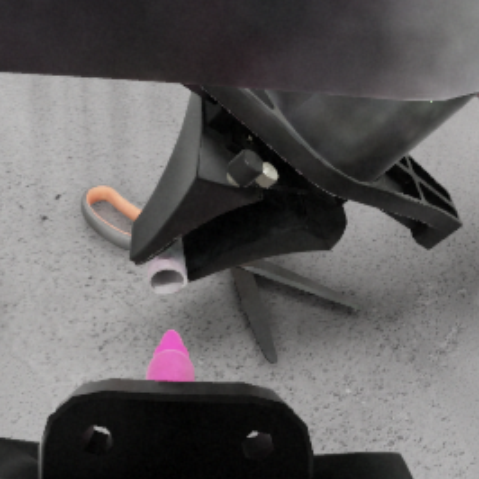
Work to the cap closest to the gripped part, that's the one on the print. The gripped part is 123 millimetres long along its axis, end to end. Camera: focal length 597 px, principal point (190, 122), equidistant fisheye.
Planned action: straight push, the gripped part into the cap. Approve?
No. Swing the gripped part's back end 4 degrees right and 23 degrees farther from the camera, pivoting on its leading end. Move the gripped part 3 mm closer to the camera. Then slide it straight in.
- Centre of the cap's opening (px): (167, 281)
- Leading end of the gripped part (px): (171, 331)
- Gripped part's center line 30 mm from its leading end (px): (170, 378)
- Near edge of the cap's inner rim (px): (165, 269)
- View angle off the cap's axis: 46 degrees
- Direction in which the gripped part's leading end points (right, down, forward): [-0.02, -0.15, 0.99]
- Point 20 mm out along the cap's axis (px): (171, 321)
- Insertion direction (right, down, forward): [-0.11, -0.51, 0.85]
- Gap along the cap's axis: 22 mm
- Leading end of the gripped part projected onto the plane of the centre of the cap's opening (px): (166, 286)
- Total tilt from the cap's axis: 23 degrees
